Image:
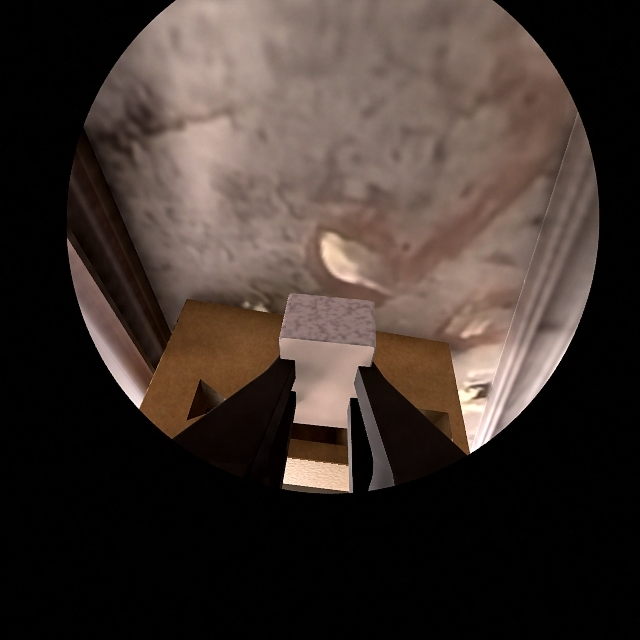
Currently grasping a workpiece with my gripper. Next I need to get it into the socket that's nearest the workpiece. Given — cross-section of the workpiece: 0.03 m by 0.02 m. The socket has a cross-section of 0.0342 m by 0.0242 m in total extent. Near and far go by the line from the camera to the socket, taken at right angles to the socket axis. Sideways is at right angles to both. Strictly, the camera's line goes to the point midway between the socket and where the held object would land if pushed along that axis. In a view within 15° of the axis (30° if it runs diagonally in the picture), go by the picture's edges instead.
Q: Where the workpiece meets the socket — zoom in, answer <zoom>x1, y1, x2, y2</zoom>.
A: <zoom>220, 270, 450, 500</zoom>
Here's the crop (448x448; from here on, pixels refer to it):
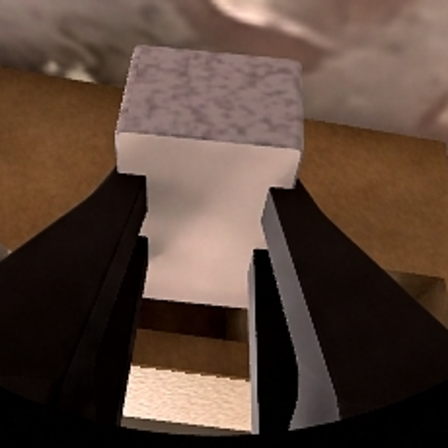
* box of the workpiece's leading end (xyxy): [125, 219, 261, 311]
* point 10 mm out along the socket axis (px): (194, 269)
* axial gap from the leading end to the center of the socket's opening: 13.2 mm
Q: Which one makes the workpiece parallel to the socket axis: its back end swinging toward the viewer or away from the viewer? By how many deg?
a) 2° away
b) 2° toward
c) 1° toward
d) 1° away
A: b
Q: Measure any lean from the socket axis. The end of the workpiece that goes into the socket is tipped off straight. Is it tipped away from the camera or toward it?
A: toward
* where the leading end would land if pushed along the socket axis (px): (187, 284)
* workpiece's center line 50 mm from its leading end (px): (210, 123)
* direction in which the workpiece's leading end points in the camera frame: [-0.05, 0.68, 0.73]
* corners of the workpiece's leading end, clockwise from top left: (138, 219), (261, 232), (260, 311), (125, 296)
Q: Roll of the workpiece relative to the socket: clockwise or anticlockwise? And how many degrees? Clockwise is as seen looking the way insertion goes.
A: clockwise, 1°
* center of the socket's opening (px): (187, 285)
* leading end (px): (196, 263)
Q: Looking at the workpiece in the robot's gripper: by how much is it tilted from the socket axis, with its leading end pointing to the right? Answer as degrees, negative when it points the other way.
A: 9
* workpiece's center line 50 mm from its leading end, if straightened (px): (247, 146)
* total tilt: 9°
